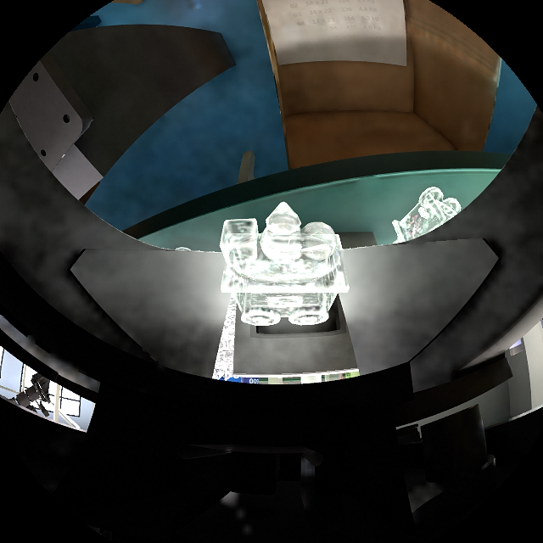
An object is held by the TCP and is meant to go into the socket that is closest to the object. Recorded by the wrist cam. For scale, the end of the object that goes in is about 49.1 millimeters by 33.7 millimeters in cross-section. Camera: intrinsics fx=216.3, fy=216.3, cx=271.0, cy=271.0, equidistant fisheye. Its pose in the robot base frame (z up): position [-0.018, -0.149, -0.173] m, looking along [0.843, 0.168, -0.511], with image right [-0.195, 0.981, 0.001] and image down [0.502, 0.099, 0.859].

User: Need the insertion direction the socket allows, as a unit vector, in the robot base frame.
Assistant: [0.96, 0.27, 0.00]
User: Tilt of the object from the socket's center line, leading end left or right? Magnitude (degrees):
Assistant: 0 deg
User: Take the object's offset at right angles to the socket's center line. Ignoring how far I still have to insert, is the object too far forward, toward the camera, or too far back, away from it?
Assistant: It's too far back.
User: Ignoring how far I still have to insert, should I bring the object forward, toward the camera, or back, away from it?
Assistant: I should bring it forward.
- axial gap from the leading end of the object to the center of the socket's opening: 4.1 mm
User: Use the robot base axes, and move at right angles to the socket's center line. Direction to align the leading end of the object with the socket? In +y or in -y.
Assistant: +y
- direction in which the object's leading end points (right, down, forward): [0.08, 0.53, 0.85]
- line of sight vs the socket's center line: 22 deg
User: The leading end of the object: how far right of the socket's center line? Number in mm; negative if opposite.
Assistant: -8.1
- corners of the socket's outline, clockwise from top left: [257, 281], [333, 278], [341, 330], [255, 334]
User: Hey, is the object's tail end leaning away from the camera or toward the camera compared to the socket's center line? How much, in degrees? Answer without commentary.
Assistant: away, 1 deg
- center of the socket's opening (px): [297, 305]
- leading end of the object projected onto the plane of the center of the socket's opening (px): [284, 303]
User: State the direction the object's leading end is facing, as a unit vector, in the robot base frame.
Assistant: [0.96, 0.27, 0.02]
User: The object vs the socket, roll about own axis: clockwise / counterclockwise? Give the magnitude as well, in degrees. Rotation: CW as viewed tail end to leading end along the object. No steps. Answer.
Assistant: clockwise, 1 deg
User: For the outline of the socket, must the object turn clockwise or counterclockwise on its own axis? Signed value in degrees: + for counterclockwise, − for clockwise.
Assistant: 1
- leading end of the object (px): [284, 301]
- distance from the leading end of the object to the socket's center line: 8.2 mm
